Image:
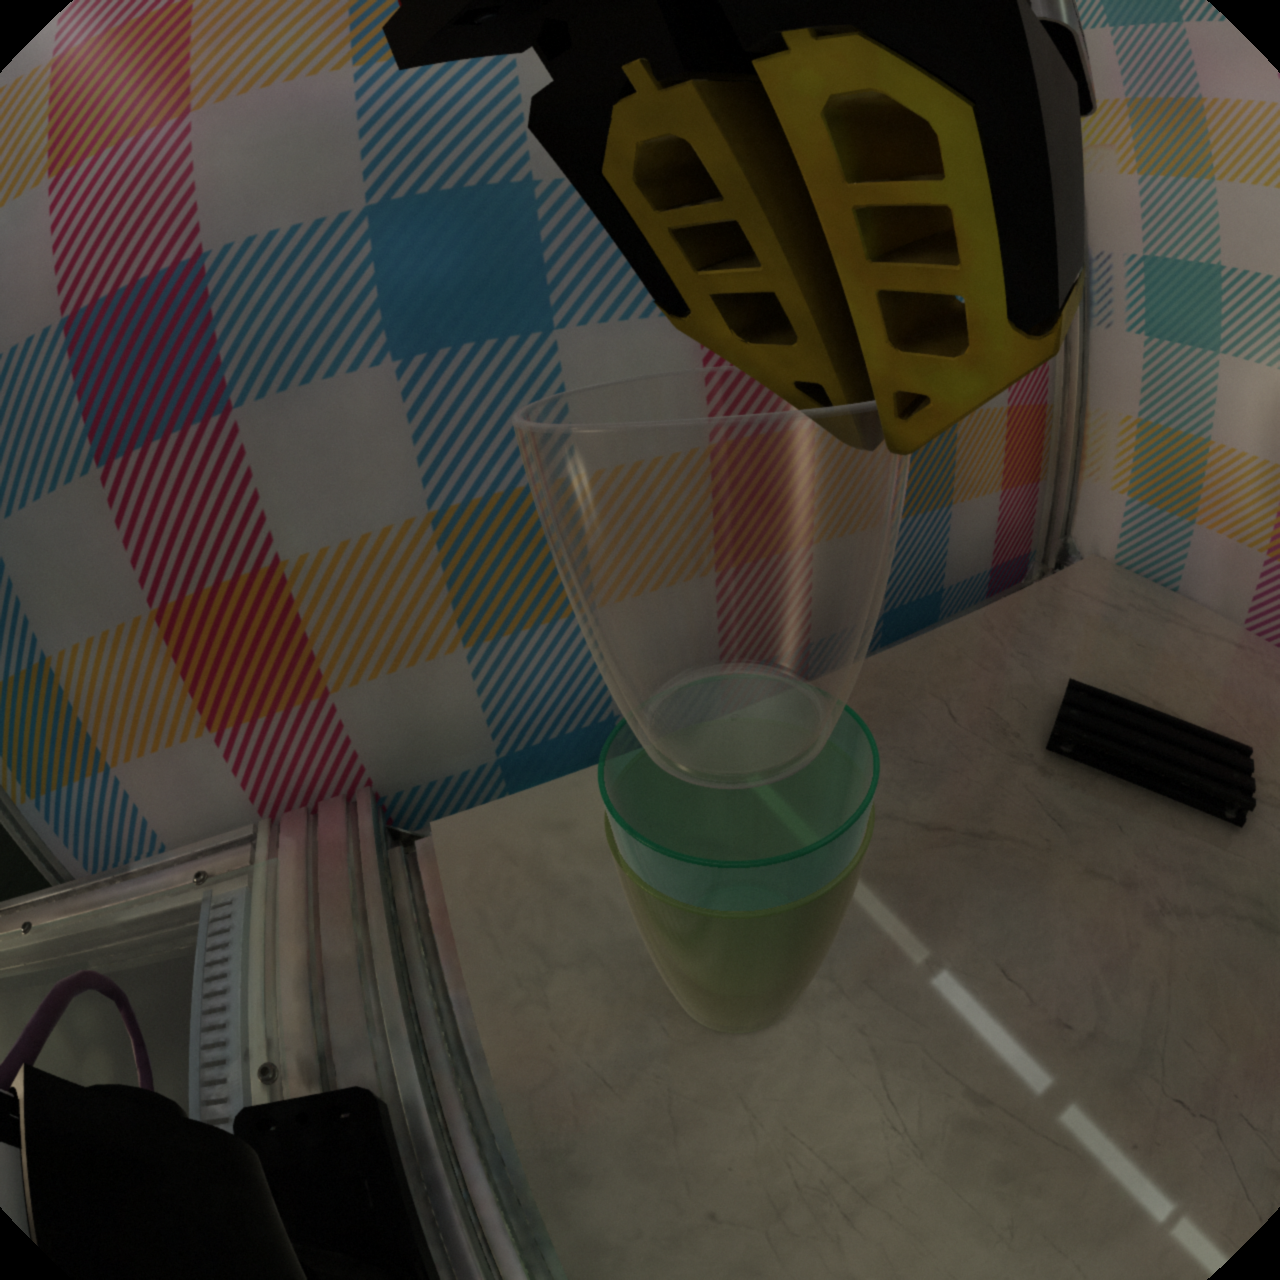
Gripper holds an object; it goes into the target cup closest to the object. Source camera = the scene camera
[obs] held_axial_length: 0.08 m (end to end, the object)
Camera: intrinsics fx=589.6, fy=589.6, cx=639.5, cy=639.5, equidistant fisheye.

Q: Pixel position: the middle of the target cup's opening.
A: (738, 753)
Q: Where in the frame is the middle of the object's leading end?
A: (734, 722)
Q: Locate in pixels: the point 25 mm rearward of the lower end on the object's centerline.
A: (730, 635)
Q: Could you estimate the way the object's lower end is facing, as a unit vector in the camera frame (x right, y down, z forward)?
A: [0.13, 0.85, 0.51]
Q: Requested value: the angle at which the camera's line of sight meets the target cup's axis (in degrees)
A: 48
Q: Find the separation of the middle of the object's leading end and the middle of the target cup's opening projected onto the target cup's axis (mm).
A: 15.5
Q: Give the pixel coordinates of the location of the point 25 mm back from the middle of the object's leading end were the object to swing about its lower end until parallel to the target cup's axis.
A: (731, 635)
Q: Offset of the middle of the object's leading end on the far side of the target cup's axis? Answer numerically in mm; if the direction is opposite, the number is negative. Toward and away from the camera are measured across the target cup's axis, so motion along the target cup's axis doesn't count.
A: -5.3
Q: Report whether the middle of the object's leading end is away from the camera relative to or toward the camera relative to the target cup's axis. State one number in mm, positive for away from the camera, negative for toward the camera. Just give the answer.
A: -5.3
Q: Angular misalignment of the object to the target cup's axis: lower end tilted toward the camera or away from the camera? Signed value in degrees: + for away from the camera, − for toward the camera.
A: 0
